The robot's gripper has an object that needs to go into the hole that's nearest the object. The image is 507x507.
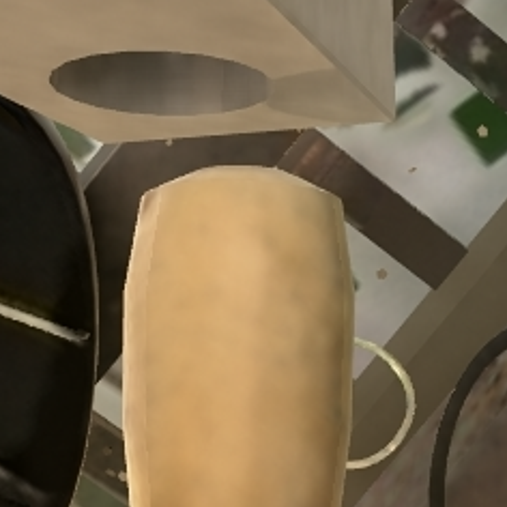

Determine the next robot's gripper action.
Move the object 8.6 mm left and 3.0 mm away from the camera. Then guide it straight in.
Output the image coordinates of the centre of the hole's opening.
(162, 86)
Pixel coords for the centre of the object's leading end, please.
(242, 176)
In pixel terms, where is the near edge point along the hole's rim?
(159, 50)
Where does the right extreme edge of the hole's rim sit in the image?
(275, 89)
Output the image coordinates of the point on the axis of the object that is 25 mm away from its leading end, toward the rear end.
(236, 443)
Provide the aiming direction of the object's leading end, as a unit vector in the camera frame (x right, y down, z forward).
[0.03, -0.93, 0.36]
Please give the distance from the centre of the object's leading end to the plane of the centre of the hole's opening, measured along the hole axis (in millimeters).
10.0 mm
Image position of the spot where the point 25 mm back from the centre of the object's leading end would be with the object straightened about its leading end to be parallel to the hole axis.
(237, 443)
